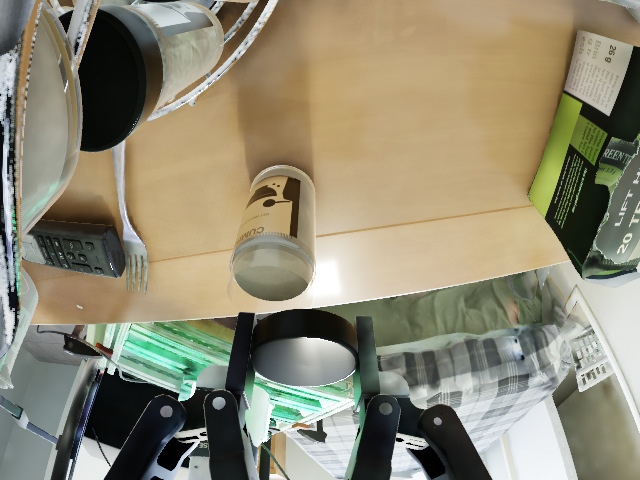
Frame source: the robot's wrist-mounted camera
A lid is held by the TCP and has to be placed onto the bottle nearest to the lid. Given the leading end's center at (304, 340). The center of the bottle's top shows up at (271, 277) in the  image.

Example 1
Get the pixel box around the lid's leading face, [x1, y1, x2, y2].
[252, 307, 357, 365]

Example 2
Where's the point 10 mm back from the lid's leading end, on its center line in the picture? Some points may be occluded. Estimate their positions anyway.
(304, 360)

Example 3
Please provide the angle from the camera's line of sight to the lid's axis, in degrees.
57.3 degrees

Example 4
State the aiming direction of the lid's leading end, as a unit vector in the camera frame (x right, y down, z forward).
[-0.02, -0.64, 0.77]

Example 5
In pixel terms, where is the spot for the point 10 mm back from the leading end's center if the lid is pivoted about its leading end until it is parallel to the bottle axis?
(304, 360)

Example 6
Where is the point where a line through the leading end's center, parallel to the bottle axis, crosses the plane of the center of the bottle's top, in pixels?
(305, 285)

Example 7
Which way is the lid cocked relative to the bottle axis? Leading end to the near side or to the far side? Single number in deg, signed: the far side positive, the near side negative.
0.6

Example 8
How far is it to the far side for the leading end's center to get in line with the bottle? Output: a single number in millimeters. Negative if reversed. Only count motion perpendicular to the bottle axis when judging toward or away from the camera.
-4.0

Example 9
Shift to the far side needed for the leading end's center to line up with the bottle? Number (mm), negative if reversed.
-4.0
